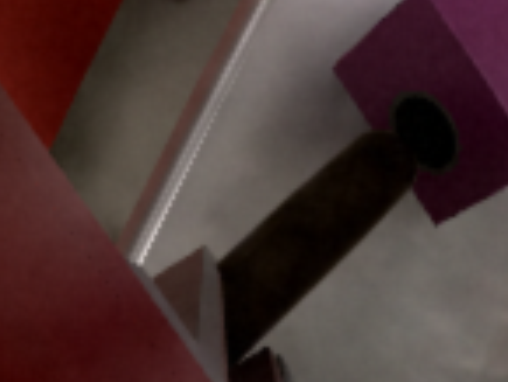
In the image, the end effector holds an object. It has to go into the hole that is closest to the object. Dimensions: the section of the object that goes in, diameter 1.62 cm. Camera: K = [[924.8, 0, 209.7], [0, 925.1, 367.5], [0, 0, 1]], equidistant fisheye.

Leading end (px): [391, 156]
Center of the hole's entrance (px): [424, 132]
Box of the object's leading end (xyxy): [362, 125, 420, 185]
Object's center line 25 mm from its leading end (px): [327, 216]
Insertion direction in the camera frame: [0.76, -0.52, 0.39]
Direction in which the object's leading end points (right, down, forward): [0.62, -0.62, 0.48]
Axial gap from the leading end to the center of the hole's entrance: 9.8 mm
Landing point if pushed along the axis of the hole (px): [420, 138]
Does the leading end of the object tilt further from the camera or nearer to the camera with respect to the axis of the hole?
Further
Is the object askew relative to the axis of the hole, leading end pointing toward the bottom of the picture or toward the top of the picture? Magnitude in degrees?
9° up
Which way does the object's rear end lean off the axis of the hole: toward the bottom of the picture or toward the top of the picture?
Down
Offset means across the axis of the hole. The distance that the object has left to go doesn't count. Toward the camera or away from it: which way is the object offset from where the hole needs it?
Away
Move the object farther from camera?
No
